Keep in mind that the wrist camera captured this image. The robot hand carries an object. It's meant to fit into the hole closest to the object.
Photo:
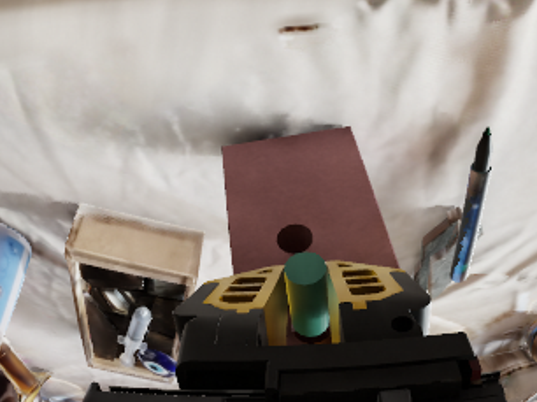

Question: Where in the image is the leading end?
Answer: (310, 321)
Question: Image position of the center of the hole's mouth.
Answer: (312, 325)
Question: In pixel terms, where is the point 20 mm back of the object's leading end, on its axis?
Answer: (308, 294)
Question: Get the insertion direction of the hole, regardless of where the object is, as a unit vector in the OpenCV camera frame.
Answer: [0.07, 0.74, 0.66]
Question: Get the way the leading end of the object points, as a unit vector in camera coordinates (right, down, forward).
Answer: [0.07, 0.79, 0.61]
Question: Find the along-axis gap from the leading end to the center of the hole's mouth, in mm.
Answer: 4.2
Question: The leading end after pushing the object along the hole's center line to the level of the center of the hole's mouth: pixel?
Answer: (311, 325)
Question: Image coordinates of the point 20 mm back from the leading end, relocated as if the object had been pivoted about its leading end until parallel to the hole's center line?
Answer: (308, 297)
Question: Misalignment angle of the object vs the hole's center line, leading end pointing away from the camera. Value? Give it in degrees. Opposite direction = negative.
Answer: -4
